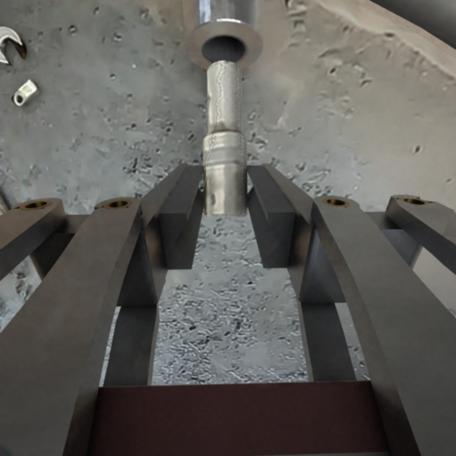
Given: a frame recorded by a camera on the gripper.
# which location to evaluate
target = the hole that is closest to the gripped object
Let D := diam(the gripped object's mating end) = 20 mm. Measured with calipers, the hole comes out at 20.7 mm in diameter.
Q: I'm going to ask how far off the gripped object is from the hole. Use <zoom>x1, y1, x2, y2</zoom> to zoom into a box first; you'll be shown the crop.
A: <zoom>100, 0, 320, 220</zoom>
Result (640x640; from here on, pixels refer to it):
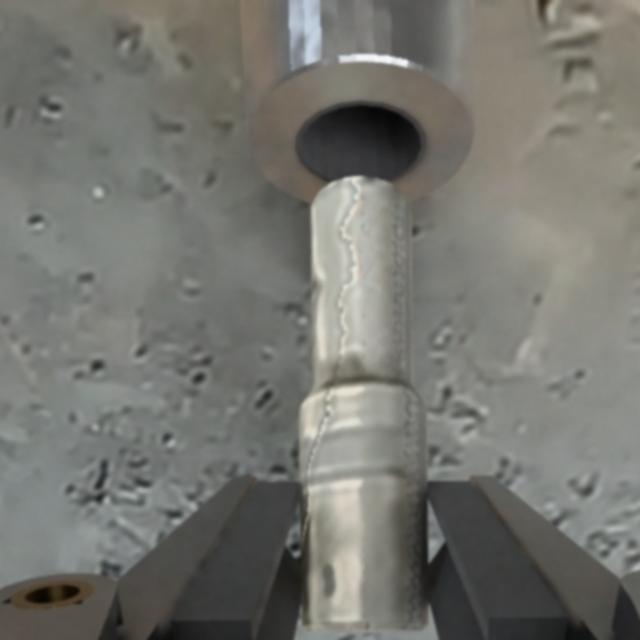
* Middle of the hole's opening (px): (361, 148)
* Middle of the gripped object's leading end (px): (360, 210)
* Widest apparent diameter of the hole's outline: 120 px
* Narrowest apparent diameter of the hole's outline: 79 px
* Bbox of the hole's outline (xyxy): [300, 105, 420, 184]
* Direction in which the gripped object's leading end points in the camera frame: [-0.01, -1.00, -0.02]
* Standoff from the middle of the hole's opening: 9 mm
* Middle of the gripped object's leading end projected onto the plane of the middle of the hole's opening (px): (359, 156)
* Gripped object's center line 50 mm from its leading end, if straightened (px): (368, 496)

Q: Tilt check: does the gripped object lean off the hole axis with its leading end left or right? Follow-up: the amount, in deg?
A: Right, 1°

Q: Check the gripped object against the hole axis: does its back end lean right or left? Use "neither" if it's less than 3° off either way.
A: neither

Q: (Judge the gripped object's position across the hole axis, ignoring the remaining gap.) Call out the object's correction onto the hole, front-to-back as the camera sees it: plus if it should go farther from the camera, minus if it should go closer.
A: -2 mm

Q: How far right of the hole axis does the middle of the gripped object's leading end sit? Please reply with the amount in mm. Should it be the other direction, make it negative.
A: 0

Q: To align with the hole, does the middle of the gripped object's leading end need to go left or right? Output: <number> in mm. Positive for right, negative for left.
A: 0

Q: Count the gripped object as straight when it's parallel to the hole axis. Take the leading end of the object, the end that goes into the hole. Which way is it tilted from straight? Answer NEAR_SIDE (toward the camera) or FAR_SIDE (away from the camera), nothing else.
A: FAR_SIDE
